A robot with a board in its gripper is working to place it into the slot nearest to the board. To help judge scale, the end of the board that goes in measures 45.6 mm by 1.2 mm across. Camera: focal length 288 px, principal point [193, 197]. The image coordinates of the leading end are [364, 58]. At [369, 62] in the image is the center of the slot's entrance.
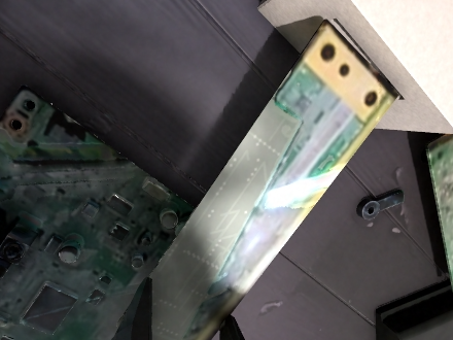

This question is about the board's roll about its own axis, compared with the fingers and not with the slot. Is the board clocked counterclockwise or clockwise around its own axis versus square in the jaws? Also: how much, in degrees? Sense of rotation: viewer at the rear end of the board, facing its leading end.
Counterclockwise, 0.9°
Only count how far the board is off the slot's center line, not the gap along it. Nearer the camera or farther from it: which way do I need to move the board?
Farther from it.
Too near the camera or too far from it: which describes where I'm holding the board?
Too near the camera.
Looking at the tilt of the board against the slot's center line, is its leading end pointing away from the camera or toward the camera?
Toward
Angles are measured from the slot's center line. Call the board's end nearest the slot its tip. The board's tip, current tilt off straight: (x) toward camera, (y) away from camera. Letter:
x
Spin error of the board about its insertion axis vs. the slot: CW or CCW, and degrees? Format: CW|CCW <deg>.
CCW 1.9
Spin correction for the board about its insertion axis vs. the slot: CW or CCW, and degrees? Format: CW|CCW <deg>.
CW 1.9
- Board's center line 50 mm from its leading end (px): [286, 166]
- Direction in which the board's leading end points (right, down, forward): [0.55, -0.82, -0.17]
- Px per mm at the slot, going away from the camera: 1.5
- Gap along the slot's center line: 2 mm
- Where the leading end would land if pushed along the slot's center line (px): [367, 54]
